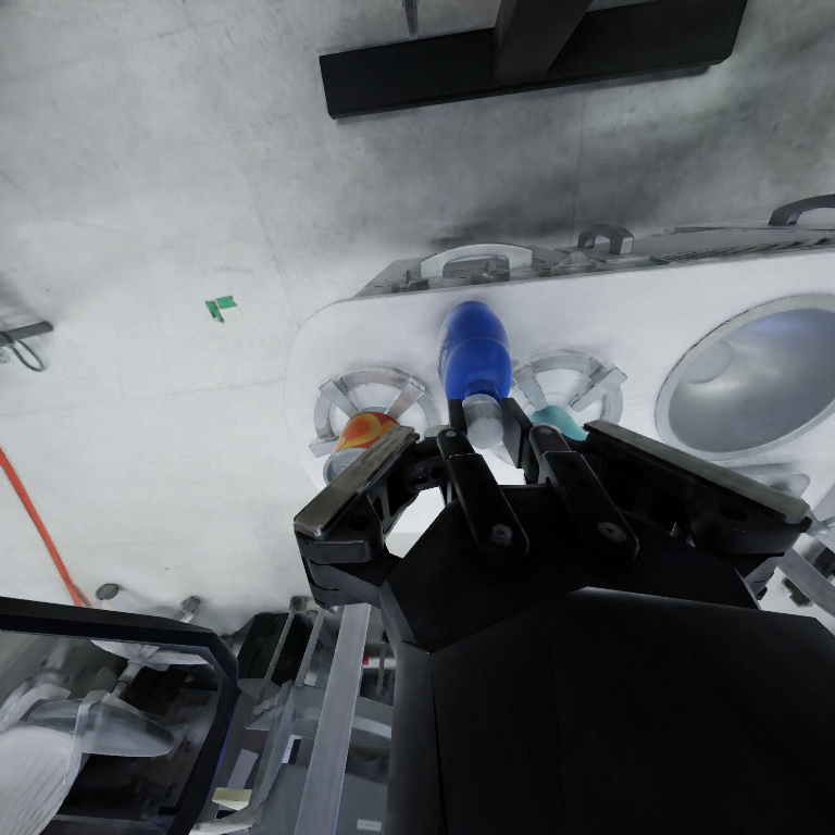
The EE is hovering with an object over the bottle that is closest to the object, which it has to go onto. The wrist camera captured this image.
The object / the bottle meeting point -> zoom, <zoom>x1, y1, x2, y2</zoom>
<zoom>420, 360, 530, 470</zoom>
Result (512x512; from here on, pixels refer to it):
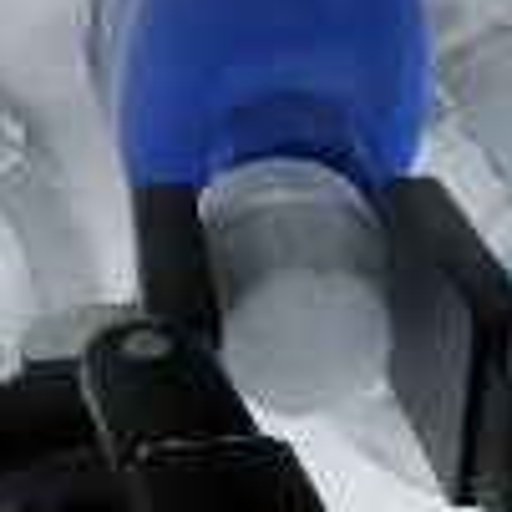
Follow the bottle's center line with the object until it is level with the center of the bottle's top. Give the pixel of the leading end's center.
[271, 237]
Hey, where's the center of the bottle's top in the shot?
[294, 199]
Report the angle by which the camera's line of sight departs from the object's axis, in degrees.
27 degrees
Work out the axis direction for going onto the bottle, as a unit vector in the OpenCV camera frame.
[0.06, -0.53, 0.85]
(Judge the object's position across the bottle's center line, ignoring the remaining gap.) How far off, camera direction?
5 mm too far from the camera.
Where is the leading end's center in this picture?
[273, 250]
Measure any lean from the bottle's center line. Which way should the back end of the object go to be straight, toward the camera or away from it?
Away from the camera, by 5°.
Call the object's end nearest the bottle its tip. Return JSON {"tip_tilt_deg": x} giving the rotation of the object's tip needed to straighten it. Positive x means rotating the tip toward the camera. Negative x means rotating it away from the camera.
{"tip_tilt_deg": 5}
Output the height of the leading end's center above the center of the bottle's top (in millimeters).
3 mm
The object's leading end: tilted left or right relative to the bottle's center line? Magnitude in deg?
Left, 3 degrees
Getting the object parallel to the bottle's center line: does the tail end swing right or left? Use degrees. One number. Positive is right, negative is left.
-3
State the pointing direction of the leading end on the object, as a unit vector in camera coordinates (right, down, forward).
[0.03, -0.44, 0.90]
